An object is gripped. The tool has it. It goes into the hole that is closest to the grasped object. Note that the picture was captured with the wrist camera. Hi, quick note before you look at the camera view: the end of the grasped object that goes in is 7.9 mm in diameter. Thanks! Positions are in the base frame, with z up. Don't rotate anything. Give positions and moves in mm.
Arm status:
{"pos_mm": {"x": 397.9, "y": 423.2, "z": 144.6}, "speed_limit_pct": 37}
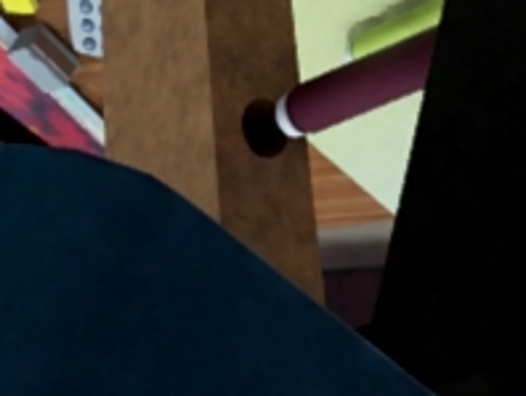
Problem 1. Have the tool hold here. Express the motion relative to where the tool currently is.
{"x": 0.0, "y": 0.0, "z": 0.0}
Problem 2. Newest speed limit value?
37%
